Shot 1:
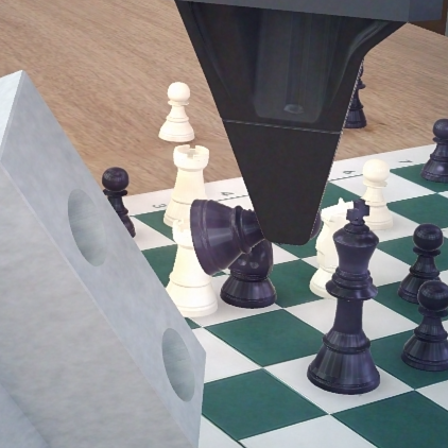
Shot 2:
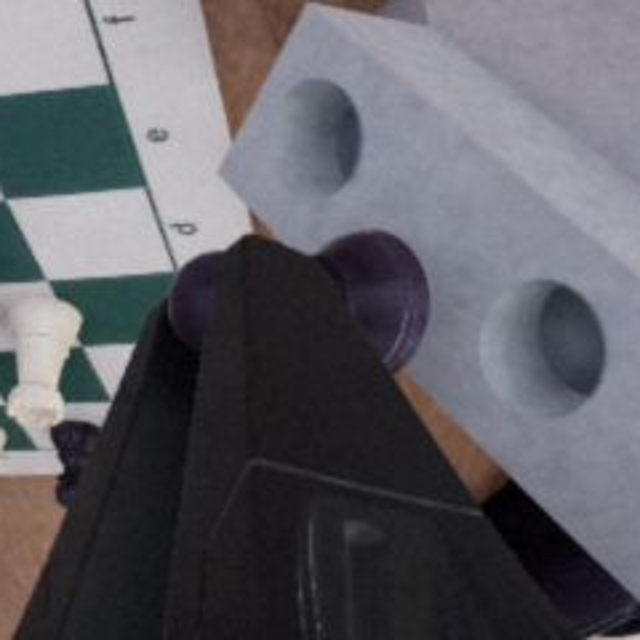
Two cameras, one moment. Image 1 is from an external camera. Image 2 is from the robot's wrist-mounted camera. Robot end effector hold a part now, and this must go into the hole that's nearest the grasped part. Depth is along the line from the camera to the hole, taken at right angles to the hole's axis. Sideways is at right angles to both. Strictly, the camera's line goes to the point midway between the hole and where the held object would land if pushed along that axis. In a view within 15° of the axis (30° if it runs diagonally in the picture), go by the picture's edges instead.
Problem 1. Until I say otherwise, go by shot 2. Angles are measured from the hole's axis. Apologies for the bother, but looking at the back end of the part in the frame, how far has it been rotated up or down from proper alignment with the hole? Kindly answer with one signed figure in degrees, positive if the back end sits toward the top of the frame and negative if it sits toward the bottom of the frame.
+5.3°

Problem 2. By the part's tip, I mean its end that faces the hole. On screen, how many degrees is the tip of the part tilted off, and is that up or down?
5.3°, down

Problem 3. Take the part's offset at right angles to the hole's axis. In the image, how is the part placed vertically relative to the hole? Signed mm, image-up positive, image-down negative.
+11 mm

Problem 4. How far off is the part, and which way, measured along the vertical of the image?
11 mm toward the top

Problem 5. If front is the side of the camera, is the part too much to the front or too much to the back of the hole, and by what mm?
Too much to the back, 9 mm.

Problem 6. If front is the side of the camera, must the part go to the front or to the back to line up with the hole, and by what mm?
To the front, 9 mm.

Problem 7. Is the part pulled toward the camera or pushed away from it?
pushed

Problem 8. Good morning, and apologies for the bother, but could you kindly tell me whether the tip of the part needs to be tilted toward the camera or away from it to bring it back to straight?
Away

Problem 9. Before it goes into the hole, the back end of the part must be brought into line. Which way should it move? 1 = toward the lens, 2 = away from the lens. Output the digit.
1
